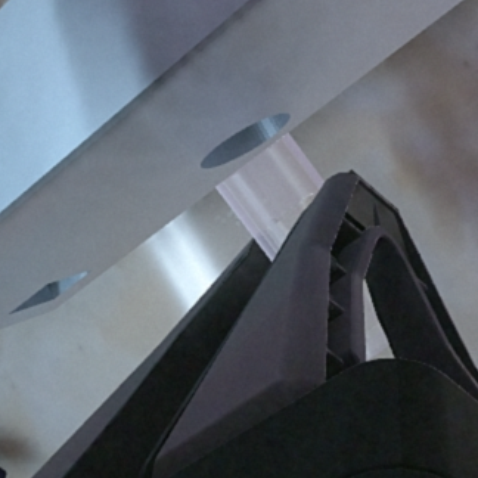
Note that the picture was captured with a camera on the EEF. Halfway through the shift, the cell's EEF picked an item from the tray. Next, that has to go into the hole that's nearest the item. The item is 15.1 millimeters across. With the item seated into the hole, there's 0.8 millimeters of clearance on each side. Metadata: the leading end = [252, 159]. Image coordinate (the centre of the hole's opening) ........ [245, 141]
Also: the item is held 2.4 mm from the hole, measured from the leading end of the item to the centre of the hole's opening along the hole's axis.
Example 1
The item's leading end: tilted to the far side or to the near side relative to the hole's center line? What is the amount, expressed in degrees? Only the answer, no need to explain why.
near side, 12°
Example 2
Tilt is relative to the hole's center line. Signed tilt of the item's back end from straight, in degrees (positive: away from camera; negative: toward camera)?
+12°
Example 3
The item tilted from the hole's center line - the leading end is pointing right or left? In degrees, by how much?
left, 6°
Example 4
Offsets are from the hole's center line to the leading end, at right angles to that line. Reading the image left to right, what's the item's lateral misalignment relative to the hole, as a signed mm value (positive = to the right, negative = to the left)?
-0.7 mm
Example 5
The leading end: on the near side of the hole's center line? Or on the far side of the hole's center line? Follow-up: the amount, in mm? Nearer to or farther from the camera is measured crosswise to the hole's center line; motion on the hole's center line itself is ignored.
far side, 3.9 mm
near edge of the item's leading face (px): [252, 159]
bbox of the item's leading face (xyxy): [215, 132, 288, 187]
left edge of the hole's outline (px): [201, 167]
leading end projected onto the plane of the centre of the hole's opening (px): [245, 147]
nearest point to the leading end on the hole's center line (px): [253, 153]
